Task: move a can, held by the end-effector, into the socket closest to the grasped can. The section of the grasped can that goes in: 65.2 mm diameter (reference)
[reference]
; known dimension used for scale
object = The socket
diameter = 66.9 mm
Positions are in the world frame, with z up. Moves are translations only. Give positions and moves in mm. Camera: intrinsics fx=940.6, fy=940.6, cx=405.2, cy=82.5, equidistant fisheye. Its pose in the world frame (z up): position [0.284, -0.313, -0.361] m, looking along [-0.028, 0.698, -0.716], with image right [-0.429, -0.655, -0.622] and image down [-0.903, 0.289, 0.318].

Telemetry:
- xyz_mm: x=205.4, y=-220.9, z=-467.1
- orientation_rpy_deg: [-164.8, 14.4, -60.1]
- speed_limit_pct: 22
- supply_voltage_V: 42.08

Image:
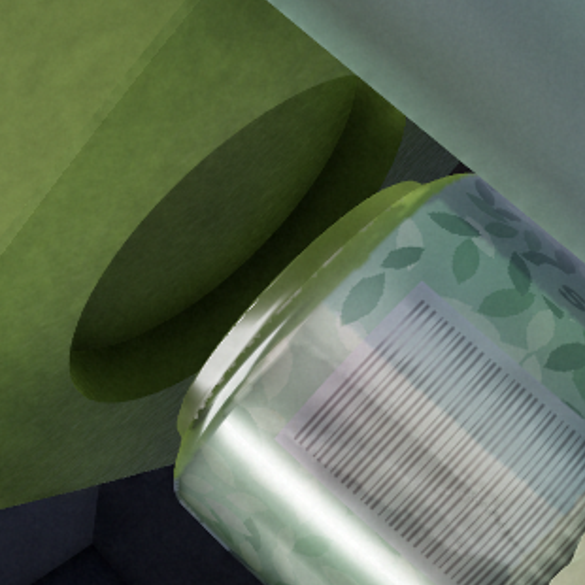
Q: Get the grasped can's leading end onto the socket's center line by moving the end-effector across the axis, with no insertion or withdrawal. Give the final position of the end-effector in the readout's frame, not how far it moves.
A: x=206.0, y=-221.9, z=-467.5

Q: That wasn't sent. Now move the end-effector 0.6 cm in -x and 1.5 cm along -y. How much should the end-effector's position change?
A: x=-6.0, y=-15.0, z=0.0
